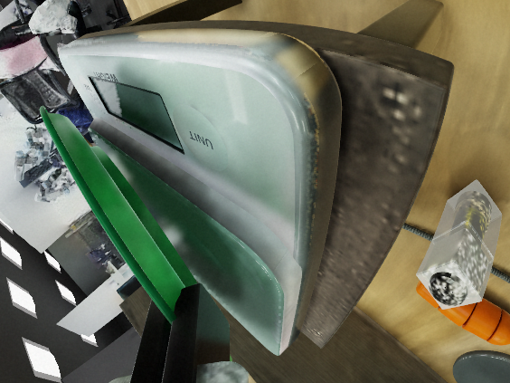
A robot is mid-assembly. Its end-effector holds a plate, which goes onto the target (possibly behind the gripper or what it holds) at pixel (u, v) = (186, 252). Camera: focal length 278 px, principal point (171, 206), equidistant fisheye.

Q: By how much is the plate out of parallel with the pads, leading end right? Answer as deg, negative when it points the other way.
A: 58.5
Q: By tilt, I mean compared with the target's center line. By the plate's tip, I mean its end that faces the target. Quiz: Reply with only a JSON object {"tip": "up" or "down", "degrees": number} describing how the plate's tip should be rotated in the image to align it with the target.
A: {"tip": "up", "degrees": 5.3}
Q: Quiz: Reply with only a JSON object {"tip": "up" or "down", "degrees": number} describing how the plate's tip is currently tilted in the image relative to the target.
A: {"tip": "down", "degrees": 5.3}
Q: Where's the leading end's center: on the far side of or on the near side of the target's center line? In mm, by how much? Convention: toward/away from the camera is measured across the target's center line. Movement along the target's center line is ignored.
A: Can't tell exactly from this view: somewhere between 19 mm to the near side and 0 mm. I'd look again from closer, or from another side.
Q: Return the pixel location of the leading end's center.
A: (153, 235)
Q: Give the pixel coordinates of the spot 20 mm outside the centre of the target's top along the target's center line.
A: (161, 273)
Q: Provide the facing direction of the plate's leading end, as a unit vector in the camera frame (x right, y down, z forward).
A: [0.81, -0.55, 0.18]
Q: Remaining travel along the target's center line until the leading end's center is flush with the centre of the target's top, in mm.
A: 10 mm
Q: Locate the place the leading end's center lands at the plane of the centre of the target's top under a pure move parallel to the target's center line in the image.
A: (166, 224)
